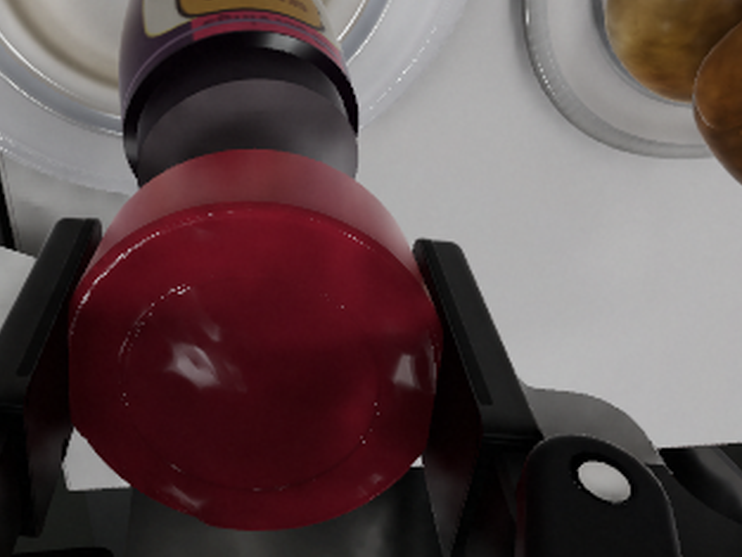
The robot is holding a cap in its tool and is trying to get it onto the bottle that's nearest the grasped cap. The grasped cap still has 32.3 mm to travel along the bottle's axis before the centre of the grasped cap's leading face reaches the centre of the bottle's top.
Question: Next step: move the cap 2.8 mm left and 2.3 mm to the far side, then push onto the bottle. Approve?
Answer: Not yet. That move goes the wrong way. Swing the cap's tail end 6° right and 21° to the far side, pivoting on its leading end. Shift the cap 2.8 mm right and 2.3 mm to the far side. Then guide it straight on.

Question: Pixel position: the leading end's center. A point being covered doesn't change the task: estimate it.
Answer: (253, 302)

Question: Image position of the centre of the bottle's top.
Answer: (248, 173)

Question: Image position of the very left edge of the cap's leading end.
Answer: (96, 319)

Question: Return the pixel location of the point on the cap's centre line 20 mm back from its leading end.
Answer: (249, 384)

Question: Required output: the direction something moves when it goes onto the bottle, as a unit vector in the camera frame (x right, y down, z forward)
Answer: [-0.09, -0.65, 0.76]

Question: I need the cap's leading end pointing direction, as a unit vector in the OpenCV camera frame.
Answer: [0.06, -0.35, 0.94]

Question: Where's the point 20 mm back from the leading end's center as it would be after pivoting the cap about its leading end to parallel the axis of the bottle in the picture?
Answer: (272, 421)

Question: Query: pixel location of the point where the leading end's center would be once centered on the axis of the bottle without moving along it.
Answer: (273, 308)

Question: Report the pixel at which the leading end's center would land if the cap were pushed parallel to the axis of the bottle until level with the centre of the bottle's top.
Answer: (232, 167)
